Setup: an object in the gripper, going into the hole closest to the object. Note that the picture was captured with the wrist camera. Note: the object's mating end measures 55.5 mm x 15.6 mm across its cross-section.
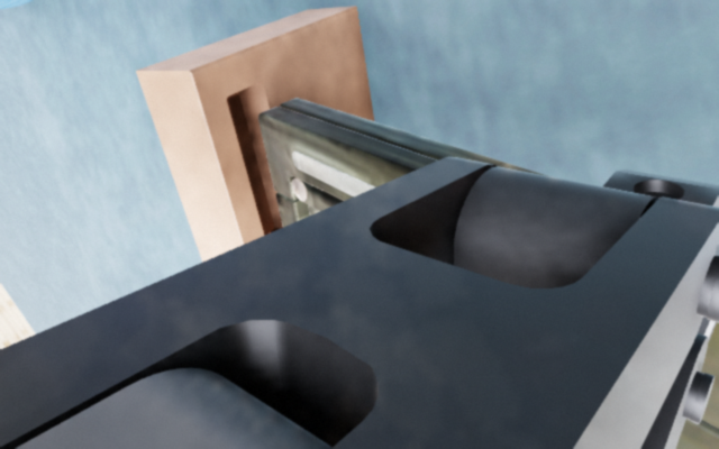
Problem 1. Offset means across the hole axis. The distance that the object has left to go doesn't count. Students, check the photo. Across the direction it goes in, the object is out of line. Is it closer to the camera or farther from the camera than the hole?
Farther
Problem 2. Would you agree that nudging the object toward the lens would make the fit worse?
No
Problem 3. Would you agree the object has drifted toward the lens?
No
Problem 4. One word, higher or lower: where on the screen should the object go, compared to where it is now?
higher
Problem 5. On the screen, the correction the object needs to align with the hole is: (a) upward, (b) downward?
(a) upward
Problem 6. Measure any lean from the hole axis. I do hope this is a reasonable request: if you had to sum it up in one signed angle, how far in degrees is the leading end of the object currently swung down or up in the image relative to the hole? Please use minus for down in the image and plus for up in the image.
+11°
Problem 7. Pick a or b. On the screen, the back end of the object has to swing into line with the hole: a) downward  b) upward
b
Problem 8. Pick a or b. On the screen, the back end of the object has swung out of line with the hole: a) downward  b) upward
a
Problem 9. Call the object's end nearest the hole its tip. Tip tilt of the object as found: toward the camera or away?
As found, the tip is tilted 13° away from the camera.
